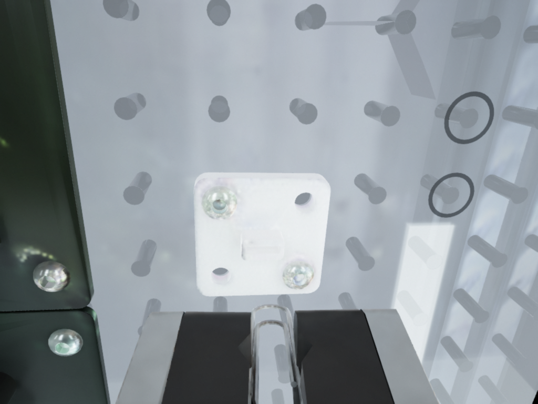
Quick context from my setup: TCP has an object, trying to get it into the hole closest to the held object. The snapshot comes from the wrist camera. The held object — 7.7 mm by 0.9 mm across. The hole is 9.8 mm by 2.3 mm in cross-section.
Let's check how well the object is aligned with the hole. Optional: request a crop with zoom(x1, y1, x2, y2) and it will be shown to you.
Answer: zoom(140, 84, 460, 404)
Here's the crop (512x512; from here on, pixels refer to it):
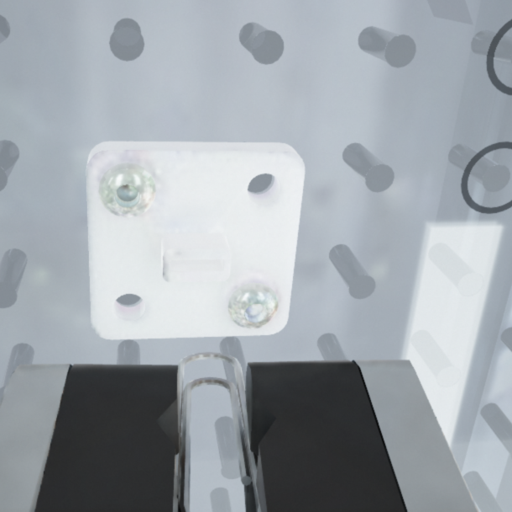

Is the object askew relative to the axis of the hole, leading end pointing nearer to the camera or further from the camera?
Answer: further

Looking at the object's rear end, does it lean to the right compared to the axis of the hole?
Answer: no

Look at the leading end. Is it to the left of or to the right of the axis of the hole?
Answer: left

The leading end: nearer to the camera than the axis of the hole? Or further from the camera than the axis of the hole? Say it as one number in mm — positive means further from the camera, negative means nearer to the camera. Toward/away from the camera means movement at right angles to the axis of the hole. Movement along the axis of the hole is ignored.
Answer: -6.1

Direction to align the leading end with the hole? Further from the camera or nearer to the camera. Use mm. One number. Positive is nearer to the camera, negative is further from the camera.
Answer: -6.1
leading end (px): (208, 354)
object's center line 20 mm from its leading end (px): (212, 433)
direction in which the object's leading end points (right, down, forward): [-0.02, -0.10, 0.99]
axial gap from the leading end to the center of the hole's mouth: 33.0 mm
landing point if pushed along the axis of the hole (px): (186, 237)
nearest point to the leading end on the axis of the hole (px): (222, 389)
